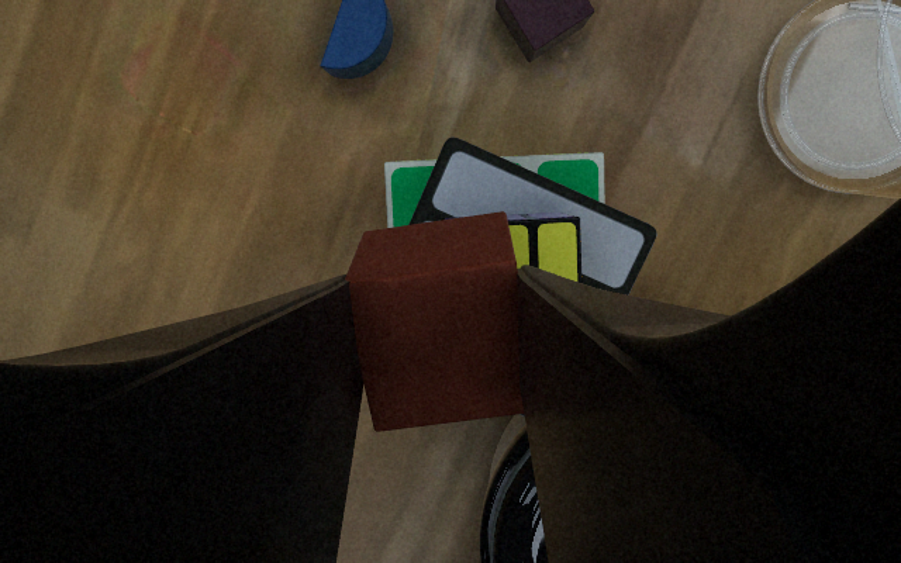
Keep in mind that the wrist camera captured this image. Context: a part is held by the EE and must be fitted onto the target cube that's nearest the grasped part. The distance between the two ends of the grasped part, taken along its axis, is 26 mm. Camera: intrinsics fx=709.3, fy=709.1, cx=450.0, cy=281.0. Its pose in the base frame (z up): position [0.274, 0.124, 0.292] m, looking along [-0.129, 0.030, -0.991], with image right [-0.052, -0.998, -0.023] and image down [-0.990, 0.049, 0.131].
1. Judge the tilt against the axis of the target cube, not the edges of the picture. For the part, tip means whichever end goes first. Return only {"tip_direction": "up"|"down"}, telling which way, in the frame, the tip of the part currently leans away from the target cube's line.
{"tip_direction": "up"}
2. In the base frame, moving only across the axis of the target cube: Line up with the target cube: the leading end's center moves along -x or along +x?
-x
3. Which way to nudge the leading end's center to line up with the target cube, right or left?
Right
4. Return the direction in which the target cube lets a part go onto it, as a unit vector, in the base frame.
[0.00, 0.00, -1.00]
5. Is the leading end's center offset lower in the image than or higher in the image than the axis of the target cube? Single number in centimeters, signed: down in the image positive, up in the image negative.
-0.27
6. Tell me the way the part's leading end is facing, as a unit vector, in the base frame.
[0.25, 0.00, -0.97]
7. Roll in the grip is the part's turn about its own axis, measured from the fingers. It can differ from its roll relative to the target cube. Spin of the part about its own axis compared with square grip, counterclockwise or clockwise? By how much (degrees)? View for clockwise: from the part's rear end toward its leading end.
6 degrees counterclockwise
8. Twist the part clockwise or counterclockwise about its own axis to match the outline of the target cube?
Clockwise
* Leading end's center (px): (445, 286)
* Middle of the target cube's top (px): (511, 291)
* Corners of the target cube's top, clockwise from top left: (436, 224), (581, 216), (585, 358), (443, 364)
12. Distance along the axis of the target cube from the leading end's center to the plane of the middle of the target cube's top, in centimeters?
Unclear from nearly end-on: roughly 0.10 to 1.60 cm. A side view would help.
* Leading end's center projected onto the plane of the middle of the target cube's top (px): (446, 278)
